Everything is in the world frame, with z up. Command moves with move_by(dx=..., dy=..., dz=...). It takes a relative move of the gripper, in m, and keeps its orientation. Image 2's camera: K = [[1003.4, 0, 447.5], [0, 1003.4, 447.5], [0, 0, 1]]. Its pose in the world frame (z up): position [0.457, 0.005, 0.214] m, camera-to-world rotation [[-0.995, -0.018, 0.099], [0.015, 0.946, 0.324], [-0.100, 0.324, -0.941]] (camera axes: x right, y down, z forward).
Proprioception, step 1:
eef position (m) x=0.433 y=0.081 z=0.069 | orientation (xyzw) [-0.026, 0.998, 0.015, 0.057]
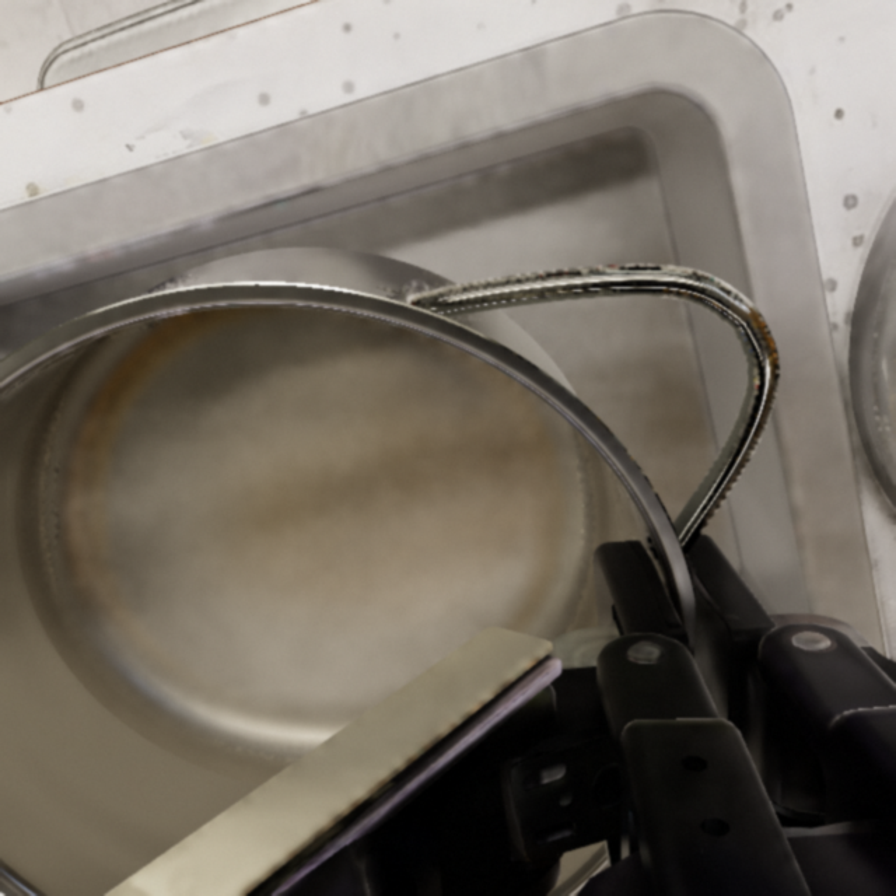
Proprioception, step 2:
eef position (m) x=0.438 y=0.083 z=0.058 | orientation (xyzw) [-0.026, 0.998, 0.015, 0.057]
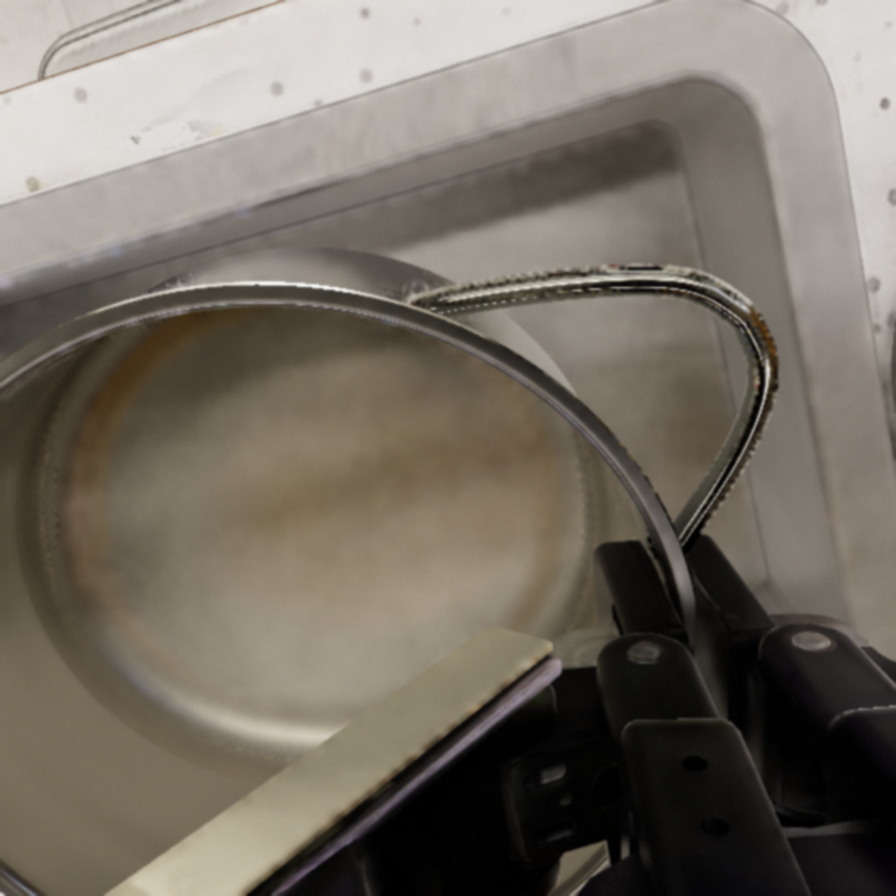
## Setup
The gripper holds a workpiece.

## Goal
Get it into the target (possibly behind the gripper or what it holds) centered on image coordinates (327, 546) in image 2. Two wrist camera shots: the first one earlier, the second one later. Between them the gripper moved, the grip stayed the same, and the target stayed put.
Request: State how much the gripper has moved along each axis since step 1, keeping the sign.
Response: x=0.005 y=0.002 z=-0.011
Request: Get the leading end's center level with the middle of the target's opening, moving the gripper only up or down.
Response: move_by(dx=0.000, dy=0.000, dz=-0.019)
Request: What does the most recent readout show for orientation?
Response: [-0.026, 0.998, 0.015, 0.057]
